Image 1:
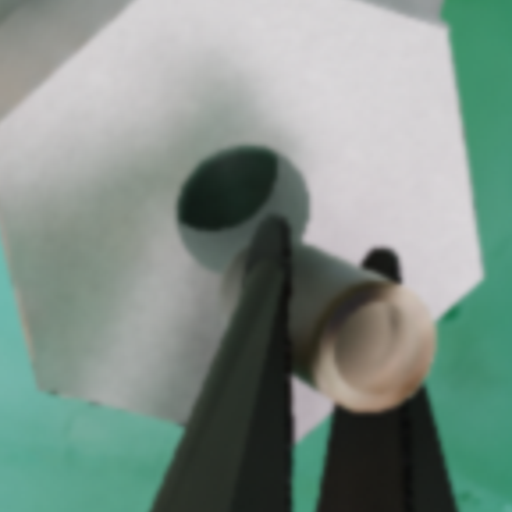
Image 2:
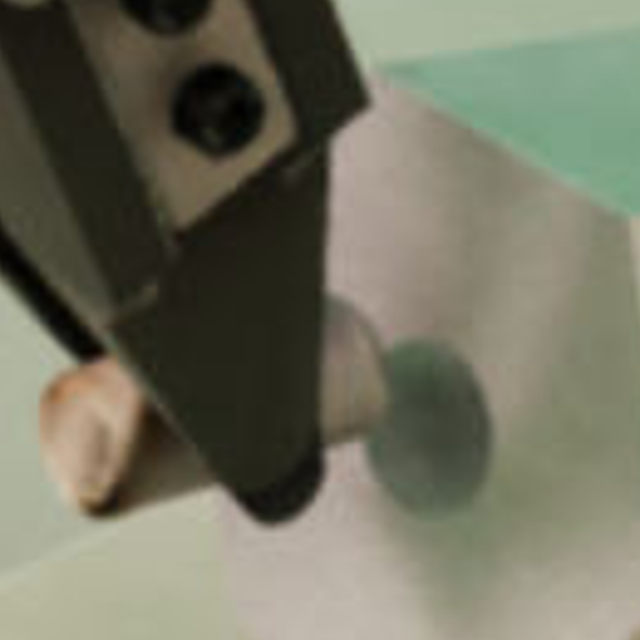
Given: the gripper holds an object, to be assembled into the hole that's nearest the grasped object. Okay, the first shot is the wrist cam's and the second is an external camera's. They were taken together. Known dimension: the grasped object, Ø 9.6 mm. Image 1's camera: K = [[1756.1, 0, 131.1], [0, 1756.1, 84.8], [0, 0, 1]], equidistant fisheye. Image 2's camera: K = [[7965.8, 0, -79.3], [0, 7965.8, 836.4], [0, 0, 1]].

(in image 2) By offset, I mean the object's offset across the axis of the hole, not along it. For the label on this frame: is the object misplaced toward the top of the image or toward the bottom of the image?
Top
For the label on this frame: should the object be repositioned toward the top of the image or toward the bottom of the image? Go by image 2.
Bottom
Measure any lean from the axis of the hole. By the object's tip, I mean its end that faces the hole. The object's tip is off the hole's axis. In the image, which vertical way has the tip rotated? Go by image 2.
Up
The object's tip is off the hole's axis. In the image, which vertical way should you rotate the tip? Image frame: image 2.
Down
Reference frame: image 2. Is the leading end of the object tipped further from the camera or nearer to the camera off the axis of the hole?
Nearer
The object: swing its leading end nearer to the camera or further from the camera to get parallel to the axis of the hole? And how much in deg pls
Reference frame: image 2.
10 deg further
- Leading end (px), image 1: (271, 292)
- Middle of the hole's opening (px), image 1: (243, 211)
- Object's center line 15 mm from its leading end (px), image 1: (346, 332)
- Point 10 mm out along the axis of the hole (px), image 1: (270, 250)
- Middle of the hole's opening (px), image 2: (426, 429)
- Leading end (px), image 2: (343, 364)
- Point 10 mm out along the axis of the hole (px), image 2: (316, 450)
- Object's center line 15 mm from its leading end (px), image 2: (153, 424)
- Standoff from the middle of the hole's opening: 0.0064 m
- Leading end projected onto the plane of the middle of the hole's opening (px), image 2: (414, 352)
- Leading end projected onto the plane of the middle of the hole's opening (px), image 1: (254, 265)
